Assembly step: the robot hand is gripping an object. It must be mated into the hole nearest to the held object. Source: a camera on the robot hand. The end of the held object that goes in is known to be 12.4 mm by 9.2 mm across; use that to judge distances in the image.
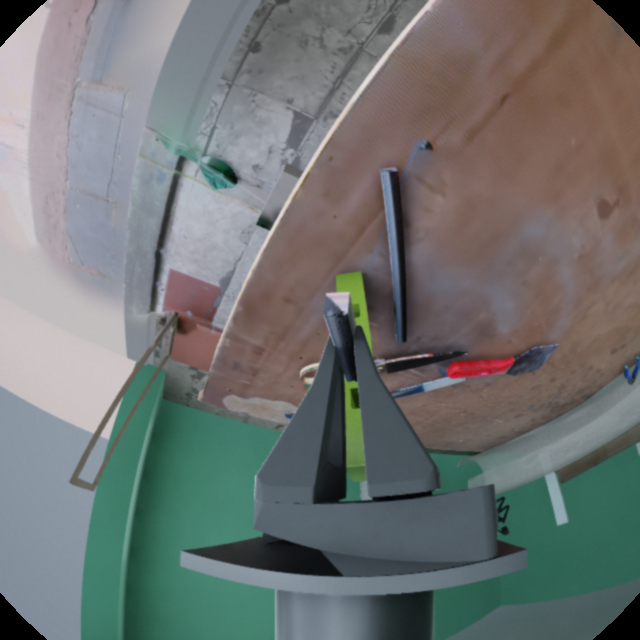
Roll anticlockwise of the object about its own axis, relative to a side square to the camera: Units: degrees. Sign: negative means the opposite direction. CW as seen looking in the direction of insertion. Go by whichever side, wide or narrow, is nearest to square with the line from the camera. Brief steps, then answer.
Across its leading end, its midline runs from (346, 372) to (363, 372)
Square to the camera, that would run from (346, 374) to (362, 370)
So it's rolled about 16° clockwise
Answer: -16

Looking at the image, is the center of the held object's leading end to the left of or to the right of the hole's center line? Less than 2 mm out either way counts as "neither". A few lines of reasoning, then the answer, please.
Leading end at (354, 372), hole at (359, 397)
Gap along the axis ≈ 31.8 mm
Pushed straight in, it lands at (360, 397)
Its miss has a component of 0.9 px to the right
Scale that way ≈ 1.59 px/mm
Offset = 0.9 / 1.59 = 0.6 mm
Answer: neither

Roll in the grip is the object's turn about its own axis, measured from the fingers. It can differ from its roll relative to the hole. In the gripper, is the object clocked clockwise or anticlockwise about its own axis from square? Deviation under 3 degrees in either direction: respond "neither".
clockwise

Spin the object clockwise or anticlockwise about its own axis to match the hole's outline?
anticlockwise

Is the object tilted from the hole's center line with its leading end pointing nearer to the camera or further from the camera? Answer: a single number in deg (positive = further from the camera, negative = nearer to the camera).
2

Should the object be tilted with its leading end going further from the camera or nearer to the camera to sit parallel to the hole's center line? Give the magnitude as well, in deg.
nearer, 2 degrees

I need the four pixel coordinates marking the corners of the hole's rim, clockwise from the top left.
(350, 388), (367, 386), (369, 407), (351, 409)

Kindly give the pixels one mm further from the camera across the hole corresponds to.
1.4

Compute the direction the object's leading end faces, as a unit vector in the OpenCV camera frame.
[0.21, 0.62, 0.76]

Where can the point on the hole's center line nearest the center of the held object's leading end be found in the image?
(353, 372)
